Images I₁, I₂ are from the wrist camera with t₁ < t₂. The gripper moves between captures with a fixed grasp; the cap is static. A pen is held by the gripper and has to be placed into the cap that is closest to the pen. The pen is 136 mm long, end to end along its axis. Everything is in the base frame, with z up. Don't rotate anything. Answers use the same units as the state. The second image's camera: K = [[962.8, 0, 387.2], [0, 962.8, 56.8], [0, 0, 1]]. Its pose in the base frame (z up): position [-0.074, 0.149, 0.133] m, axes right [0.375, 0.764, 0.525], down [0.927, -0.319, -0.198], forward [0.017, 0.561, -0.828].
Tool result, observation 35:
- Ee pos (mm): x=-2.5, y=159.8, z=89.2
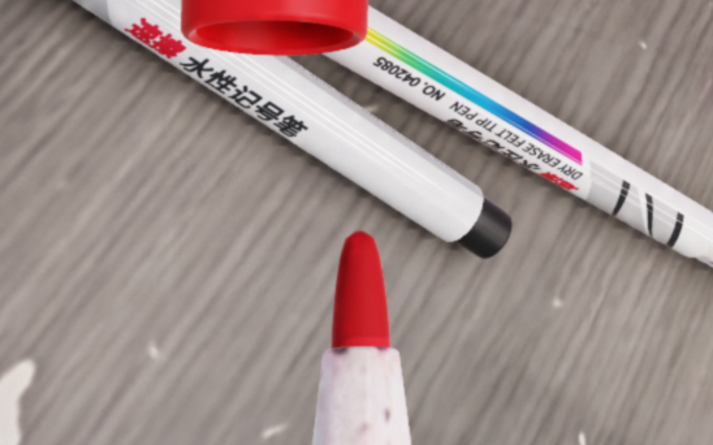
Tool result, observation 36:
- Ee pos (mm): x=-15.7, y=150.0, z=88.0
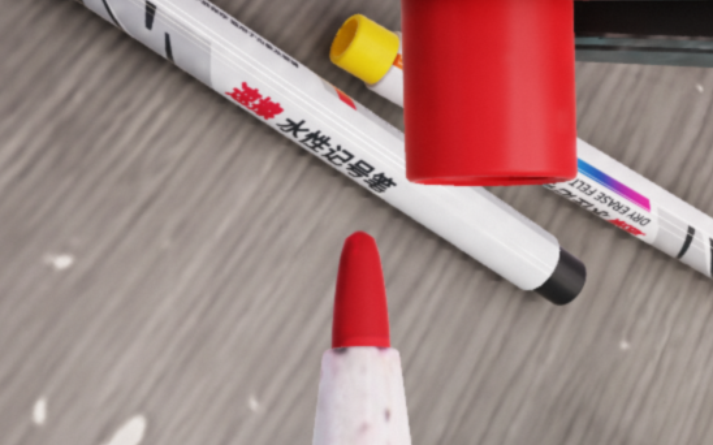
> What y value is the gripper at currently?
150.0 mm
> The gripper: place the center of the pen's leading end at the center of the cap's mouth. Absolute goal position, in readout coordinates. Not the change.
x=-15.3, y=158.0, z=91.7
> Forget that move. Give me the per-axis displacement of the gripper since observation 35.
x=-13.2, y=-9.8, z=-1.2
